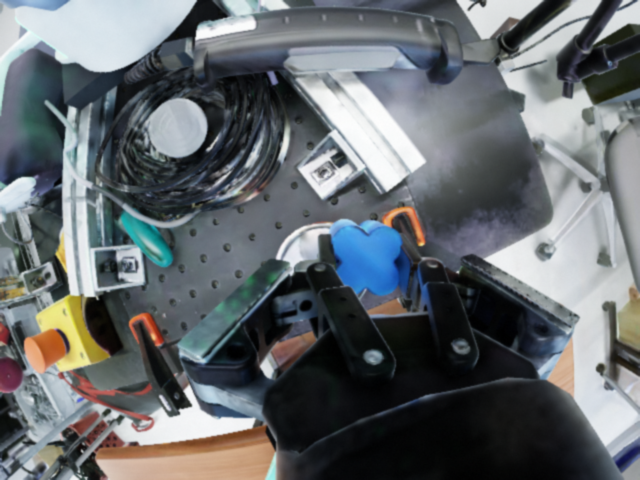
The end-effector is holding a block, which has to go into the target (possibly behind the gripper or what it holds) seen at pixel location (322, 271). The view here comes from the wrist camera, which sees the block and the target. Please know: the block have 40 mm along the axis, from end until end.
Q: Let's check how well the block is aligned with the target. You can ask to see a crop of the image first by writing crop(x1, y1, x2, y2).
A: crop(220, 130, 450, 360)
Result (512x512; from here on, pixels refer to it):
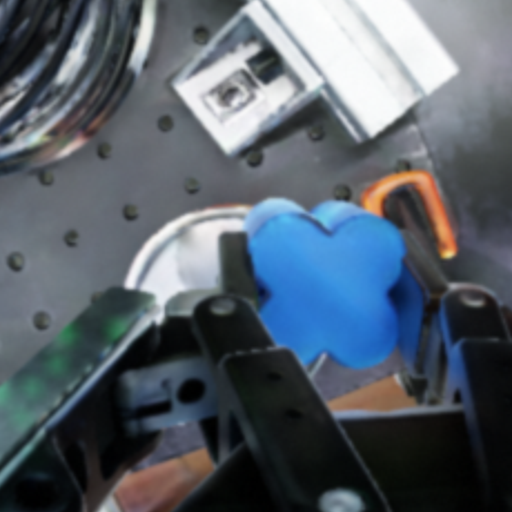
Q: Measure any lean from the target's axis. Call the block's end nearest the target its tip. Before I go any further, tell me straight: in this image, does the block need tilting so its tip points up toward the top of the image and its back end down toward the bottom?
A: No
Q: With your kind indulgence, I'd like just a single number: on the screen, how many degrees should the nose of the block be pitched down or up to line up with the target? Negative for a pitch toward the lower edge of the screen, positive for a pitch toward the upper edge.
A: -4°
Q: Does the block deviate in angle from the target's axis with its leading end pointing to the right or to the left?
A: Left
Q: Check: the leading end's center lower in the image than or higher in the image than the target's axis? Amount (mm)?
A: Higher, 16.4 mm
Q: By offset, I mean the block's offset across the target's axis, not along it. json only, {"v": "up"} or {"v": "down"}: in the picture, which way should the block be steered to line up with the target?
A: {"v": "down"}
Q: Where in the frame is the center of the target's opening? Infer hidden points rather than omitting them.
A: [227, 314]
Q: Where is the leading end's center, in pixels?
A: [305, 263]
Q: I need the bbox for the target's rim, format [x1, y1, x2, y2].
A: [131, 218, 322, 406]
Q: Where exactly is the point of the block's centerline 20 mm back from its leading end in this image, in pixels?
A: [315, 276]
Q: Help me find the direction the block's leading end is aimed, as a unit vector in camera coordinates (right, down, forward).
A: [-0.01, -0.15, 0.99]
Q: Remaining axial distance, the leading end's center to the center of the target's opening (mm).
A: Hard to tell from nearly end-on: probably 0 to 15 mm. A side view would settle it.
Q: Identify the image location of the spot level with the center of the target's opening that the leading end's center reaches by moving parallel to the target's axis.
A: [302, 260]
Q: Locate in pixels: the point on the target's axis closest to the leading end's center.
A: [226, 319]
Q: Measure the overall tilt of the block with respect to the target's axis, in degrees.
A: 4°
